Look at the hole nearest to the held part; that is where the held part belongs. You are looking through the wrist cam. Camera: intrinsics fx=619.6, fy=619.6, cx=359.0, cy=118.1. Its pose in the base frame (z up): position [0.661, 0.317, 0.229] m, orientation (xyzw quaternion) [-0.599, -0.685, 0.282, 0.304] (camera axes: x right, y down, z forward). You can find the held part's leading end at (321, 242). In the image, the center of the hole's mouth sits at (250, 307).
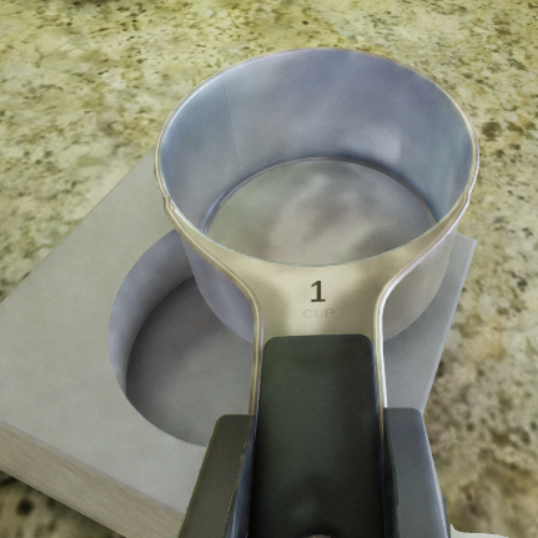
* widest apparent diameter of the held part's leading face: 250 px
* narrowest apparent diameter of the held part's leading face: 201 px
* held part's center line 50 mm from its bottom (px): (318, 125)
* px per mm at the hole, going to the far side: 2.8
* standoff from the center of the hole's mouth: 13.6 mm
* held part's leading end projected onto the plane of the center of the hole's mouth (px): (320, 268)

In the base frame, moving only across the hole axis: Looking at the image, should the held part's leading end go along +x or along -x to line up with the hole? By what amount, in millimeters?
+x, 18.0 mm

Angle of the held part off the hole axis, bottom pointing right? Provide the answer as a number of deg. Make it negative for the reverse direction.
3

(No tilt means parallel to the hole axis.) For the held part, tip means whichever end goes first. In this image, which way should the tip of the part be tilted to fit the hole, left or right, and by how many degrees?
Left, 3 degrees

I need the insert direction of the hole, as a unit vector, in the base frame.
[0.00, 0.00, -1.00]

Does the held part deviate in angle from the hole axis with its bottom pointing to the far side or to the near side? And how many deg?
near side, 1°

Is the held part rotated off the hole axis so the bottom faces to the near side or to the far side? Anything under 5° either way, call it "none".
none

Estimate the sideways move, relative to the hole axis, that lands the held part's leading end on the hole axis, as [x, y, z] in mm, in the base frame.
[18.0, -19.5, 0.0]

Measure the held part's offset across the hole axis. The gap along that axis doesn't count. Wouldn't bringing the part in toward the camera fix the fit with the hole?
Yes

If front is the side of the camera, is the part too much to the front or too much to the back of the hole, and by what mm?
Too much to the back, 14.1 mm.
